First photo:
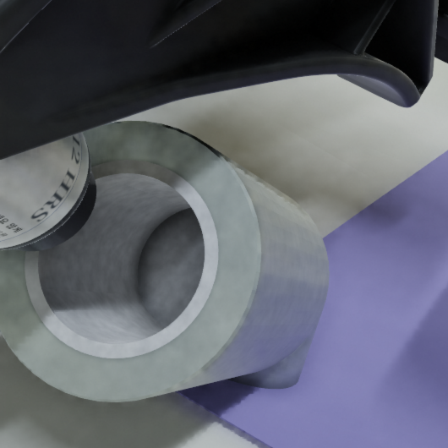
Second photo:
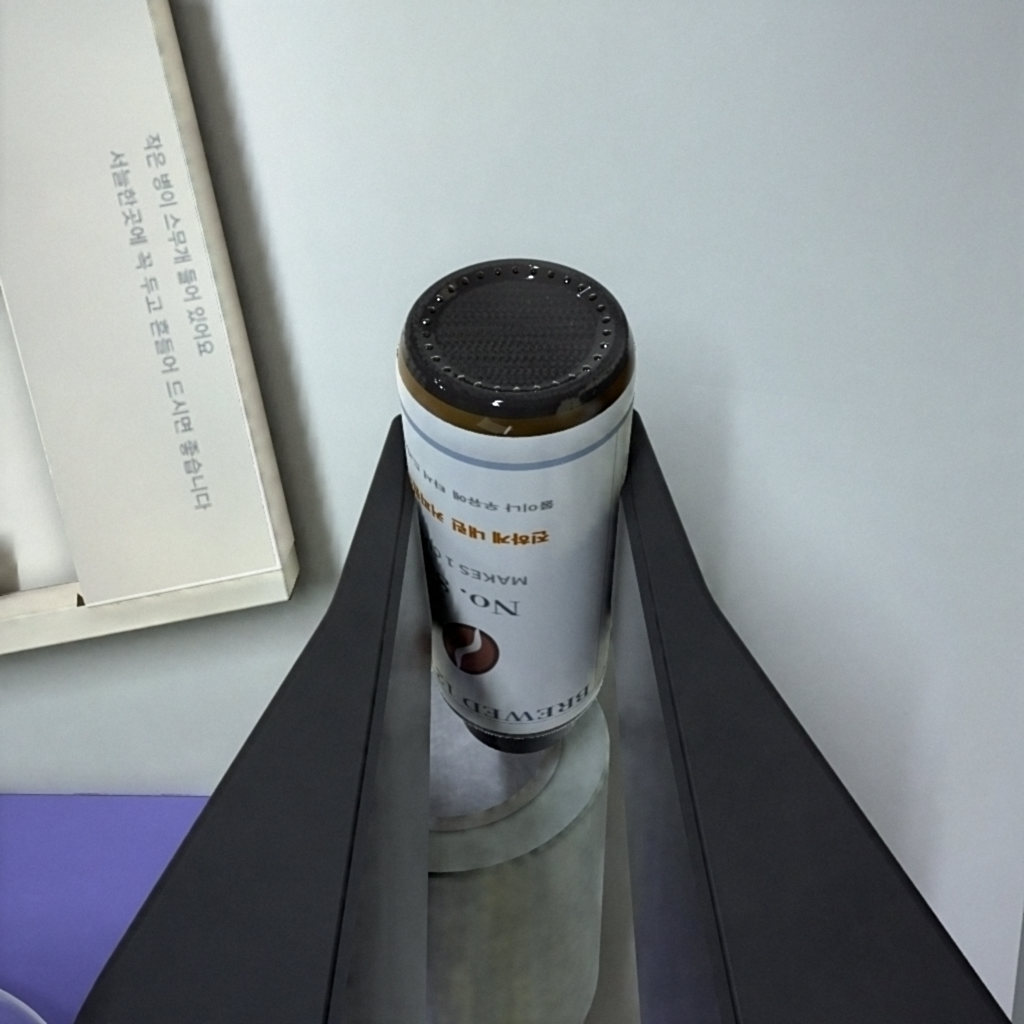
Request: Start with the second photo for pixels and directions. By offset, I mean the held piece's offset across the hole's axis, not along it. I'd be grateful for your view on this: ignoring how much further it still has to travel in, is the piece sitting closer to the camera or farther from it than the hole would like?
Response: closer

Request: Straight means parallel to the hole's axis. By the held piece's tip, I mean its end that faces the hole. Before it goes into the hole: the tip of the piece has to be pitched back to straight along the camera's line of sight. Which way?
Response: Toward the lens

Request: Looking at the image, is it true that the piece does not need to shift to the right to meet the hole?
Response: Yes

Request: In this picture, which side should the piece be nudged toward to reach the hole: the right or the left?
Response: It should be nudged toward the left.
